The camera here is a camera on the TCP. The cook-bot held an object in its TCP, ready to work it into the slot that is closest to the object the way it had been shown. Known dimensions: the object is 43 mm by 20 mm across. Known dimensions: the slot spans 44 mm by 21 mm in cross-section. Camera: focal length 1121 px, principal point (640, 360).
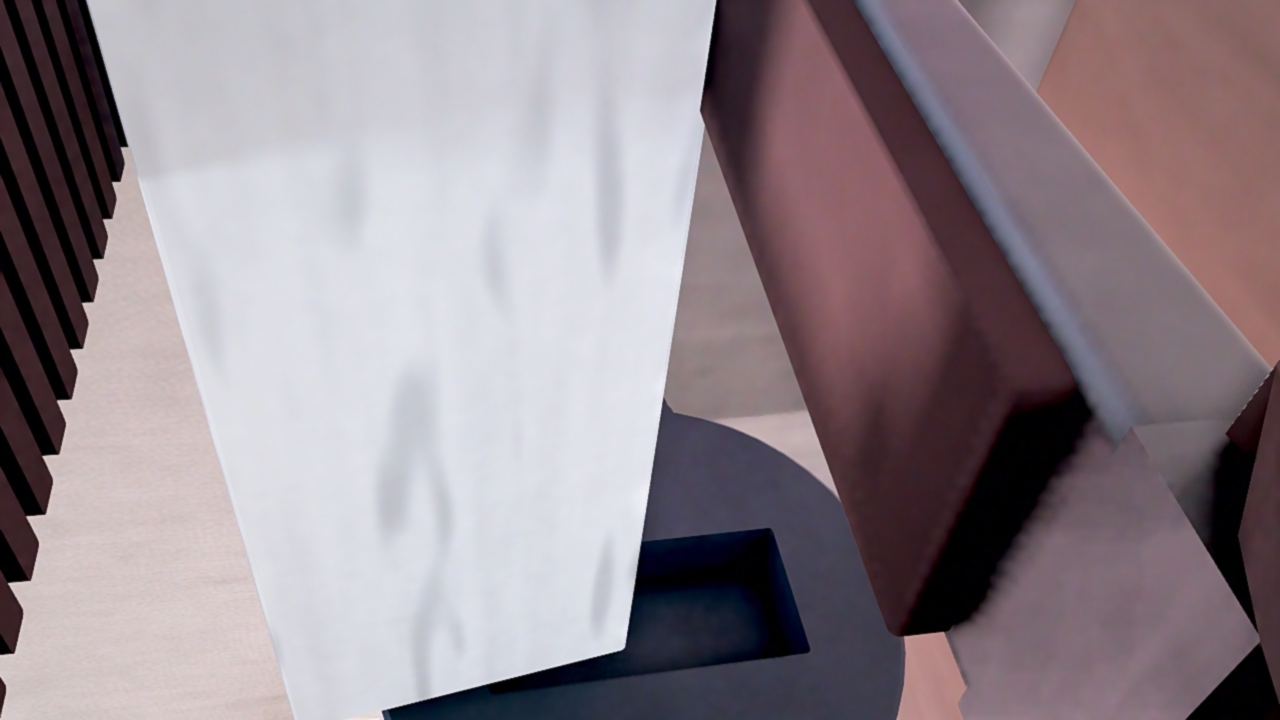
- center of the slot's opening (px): (640, 605)
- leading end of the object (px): (452, 624)
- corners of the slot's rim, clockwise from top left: (475, 559), (771, 527), (811, 652), (489, 694)
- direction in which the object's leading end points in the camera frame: [-0.09, 0.69, 0.72]
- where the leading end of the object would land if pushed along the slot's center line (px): (452, 627)
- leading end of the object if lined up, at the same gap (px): (640, 602)
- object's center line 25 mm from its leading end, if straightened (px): (443, 515)

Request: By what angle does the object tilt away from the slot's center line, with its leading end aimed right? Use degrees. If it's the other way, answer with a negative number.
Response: 0

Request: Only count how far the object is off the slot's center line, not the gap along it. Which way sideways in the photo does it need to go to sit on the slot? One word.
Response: right

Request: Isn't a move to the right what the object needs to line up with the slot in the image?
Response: Yes

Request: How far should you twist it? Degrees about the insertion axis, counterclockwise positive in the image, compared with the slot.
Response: -8

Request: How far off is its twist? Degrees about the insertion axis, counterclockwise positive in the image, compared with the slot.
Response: +8

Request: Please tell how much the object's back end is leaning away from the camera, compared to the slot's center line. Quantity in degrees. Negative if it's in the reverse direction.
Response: 0

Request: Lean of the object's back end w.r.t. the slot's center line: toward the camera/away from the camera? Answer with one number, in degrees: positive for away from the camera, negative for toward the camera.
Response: 0

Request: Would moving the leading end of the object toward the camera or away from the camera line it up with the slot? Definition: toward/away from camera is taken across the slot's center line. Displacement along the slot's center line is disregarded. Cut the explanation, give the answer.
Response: away

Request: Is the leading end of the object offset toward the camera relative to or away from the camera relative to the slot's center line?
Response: toward

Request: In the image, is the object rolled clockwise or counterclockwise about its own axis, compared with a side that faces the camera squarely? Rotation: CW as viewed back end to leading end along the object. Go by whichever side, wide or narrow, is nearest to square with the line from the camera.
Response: counterclockwise
